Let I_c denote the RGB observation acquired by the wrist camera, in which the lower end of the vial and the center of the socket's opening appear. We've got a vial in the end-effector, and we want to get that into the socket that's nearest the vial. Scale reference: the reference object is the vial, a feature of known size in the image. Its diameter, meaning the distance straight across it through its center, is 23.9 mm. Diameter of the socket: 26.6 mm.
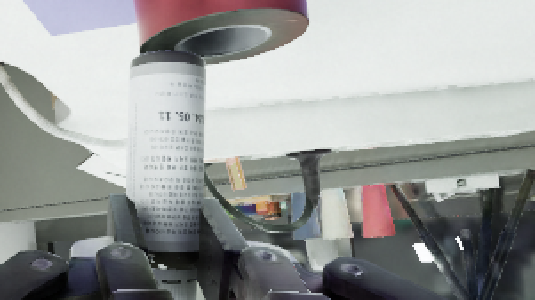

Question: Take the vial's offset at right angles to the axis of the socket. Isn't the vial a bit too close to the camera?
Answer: Yes
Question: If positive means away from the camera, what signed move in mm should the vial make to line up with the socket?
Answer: +4.3 mm
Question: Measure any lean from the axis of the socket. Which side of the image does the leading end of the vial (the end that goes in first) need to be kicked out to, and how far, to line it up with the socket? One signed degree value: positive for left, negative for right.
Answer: 7°
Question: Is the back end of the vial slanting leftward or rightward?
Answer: It slants leftward.
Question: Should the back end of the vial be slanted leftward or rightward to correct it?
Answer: It should be slanted rightward.
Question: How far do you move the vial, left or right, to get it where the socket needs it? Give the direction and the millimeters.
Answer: 17.2 mm right
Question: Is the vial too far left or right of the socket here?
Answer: left
